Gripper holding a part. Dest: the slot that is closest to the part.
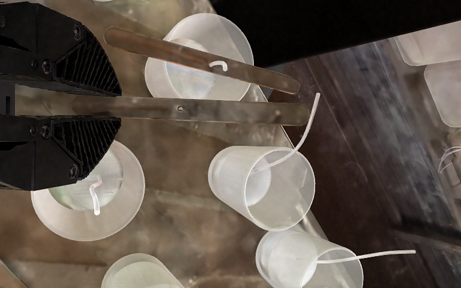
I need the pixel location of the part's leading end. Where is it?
(71, 104)

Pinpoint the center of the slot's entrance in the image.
(8, 107)

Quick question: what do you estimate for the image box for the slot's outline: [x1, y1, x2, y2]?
[5, 95, 10, 119]

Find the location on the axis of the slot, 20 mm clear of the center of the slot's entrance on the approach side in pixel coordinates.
(44, 108)

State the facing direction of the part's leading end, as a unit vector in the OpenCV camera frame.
[-0.99, -0.05, 0.11]

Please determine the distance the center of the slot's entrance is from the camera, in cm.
22.4 cm

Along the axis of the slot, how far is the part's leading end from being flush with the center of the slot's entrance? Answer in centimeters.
3.4 cm

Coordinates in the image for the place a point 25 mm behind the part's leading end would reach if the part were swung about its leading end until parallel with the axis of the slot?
(119, 105)

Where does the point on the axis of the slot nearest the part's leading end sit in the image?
(71, 109)

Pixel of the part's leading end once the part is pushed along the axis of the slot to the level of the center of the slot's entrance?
(8, 103)

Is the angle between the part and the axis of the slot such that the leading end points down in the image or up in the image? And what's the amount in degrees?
up, 1°

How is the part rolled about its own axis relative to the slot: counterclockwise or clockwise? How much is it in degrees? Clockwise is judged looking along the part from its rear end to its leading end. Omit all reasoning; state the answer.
clockwise, 11°

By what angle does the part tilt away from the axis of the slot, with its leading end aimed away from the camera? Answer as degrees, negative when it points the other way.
1
